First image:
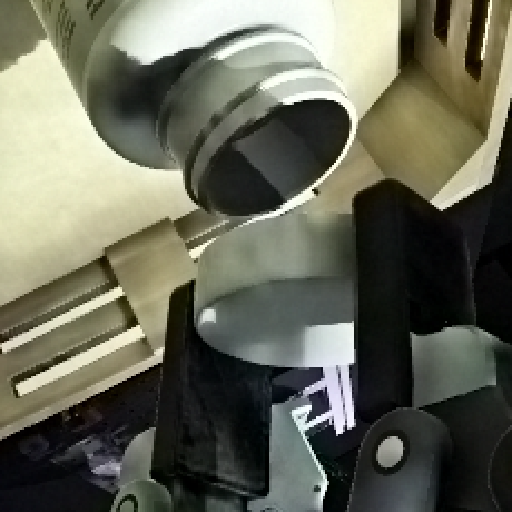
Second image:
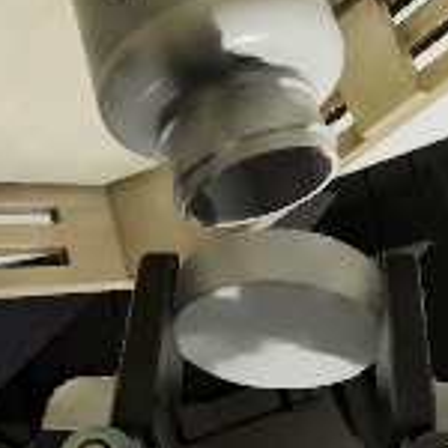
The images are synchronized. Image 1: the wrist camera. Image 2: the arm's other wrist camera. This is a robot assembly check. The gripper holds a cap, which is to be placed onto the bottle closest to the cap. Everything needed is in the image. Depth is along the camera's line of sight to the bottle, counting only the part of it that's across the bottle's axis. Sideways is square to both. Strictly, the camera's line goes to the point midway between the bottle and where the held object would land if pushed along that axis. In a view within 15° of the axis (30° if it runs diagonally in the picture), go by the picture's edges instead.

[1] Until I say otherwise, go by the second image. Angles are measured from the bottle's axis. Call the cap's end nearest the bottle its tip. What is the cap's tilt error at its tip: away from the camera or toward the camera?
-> The tip is off by 21° away from the camera.

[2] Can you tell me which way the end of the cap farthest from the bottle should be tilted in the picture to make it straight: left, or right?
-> Right

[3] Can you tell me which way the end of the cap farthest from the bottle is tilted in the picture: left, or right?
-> Left

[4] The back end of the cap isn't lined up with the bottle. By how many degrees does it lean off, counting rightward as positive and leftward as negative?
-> -18°

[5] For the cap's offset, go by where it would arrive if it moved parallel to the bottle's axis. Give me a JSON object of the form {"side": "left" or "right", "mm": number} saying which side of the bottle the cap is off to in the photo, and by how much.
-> {"side": "left", "mm": 3.4}

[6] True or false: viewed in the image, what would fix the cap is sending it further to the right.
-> True

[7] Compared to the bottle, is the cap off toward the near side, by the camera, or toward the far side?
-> Toward the near side, 6.0 mm.
